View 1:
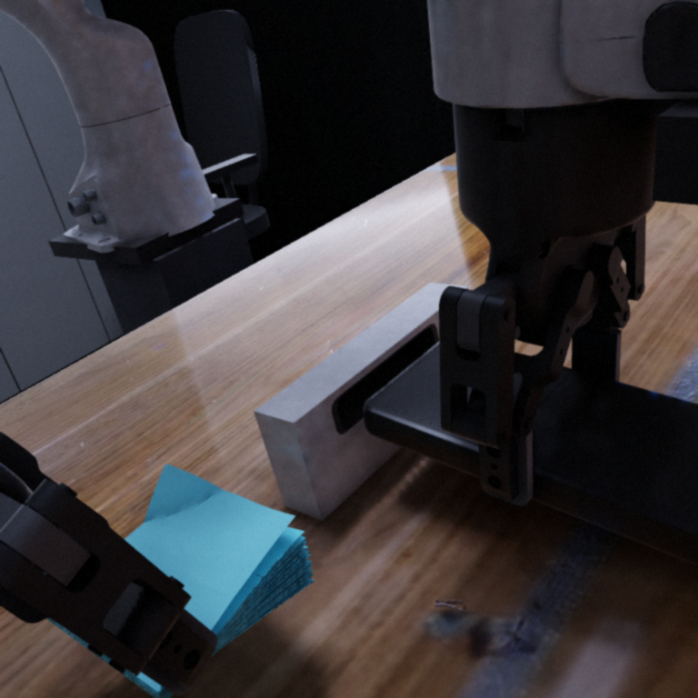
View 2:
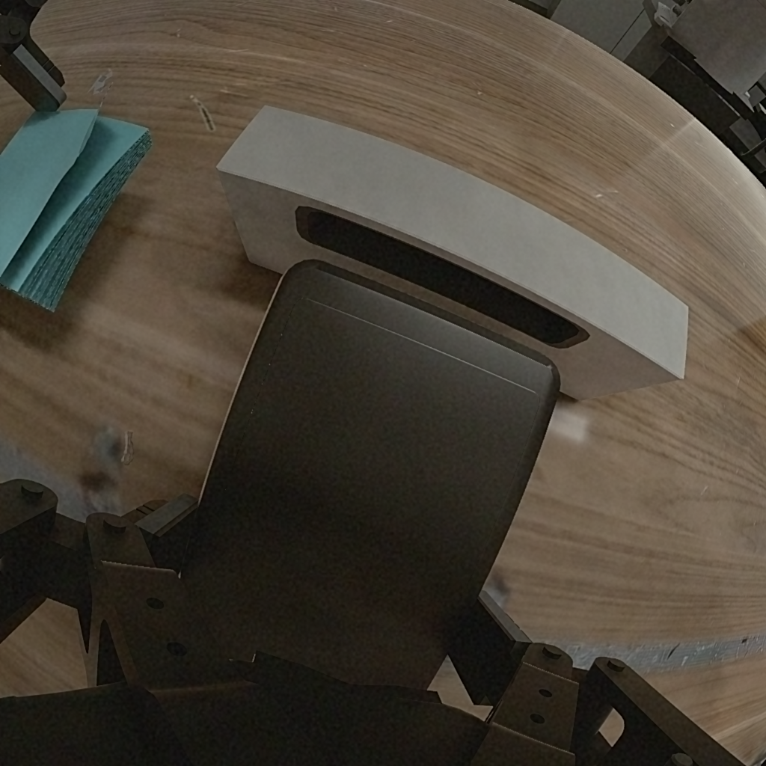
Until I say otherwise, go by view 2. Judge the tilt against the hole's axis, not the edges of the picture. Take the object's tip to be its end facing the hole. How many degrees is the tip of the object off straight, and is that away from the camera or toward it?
7.6°, toward the camera
